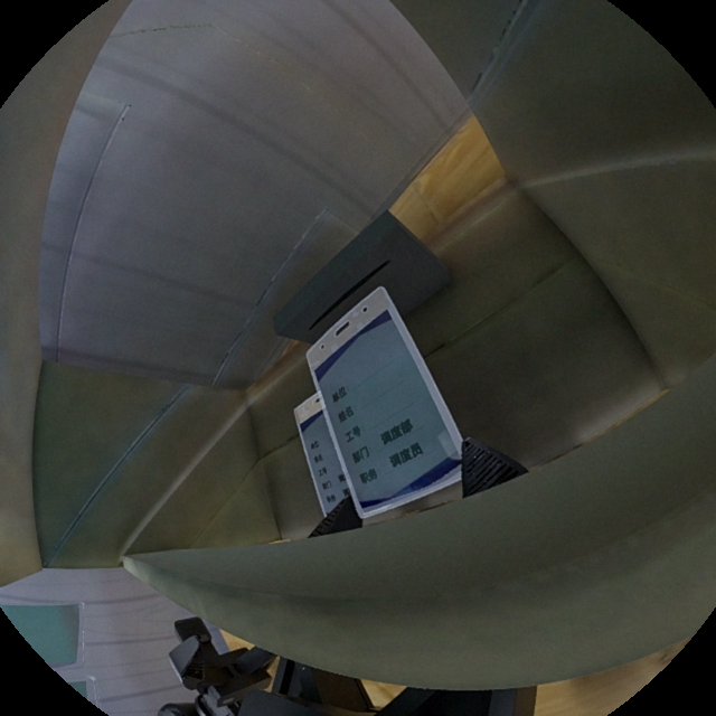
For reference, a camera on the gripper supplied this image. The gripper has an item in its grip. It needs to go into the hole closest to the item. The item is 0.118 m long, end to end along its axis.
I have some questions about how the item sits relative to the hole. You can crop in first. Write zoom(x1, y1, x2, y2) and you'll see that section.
zoom(200, 140, 630, 570)
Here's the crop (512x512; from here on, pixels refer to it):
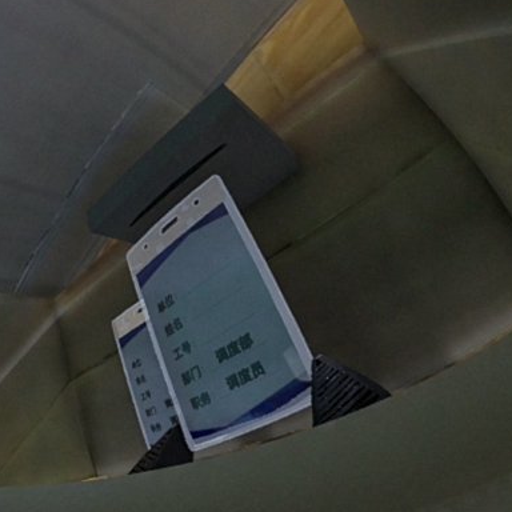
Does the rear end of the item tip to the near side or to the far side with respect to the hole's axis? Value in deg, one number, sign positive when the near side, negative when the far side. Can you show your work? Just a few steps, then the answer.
Leading end at (166, 216)
50 mm back along its center line: (197, 294)
If it were straight, that would be at (195, 297)
The difference has a component of 1.9 px to the near side
At about 0.71 px/mm, that's 1.9 / 0.71 = 2.7 mm
Its rear end leans asin(2.7 / 50) = 3° that way, so its leading end points to the far side
Final answer: 3
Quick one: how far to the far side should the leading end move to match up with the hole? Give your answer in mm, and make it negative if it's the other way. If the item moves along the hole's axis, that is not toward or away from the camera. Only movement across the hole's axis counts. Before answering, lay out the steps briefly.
Leading end at (166, 216), hole at (172, 187)
Gap along the axis ≈ 10.3 mm
Pushed straight in, it lands at (161, 201)
Its miss has a component of 9.9 px to the far side
Scale that way ≈ 1.08 px/mm
Offset = 9.9 / 1.08 = 9.2 mm
Final answer: -9.2
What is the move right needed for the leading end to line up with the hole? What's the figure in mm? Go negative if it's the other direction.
8.5
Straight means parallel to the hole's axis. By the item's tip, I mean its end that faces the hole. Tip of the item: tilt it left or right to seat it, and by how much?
Right by 2°
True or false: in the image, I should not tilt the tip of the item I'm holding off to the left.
True
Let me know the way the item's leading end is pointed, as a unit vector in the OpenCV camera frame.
[-0.33, -0.81, 0.48]
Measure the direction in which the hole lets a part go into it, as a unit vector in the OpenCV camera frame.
[-0.31, -0.84, 0.44]
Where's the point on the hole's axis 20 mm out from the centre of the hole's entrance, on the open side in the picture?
(183, 215)
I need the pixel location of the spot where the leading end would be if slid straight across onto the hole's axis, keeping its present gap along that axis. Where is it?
(177, 201)
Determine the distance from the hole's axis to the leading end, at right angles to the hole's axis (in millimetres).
12.5 mm
